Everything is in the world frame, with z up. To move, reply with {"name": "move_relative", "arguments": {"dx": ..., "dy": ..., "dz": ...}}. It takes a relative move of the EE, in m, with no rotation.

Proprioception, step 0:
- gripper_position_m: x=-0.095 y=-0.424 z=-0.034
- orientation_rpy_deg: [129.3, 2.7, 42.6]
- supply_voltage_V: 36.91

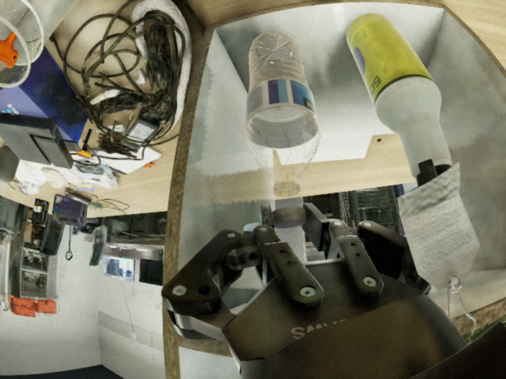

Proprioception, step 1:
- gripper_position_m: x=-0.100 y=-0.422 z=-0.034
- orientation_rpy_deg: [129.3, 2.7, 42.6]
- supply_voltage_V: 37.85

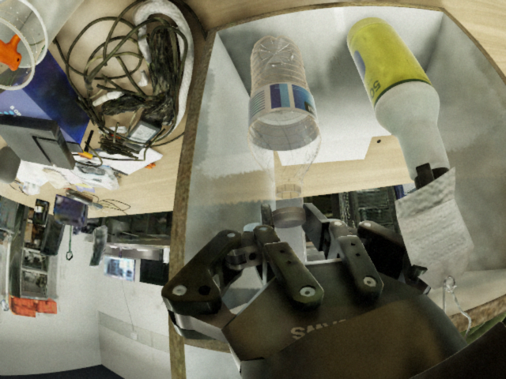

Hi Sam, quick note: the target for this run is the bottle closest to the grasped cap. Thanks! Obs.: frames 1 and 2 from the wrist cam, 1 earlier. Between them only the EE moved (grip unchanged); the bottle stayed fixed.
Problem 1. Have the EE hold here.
{"name": "move_relative", "arguments": {"dx": 0.000, "dy": 0.000, "dz": 0.000}}
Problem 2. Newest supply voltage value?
37.85 V
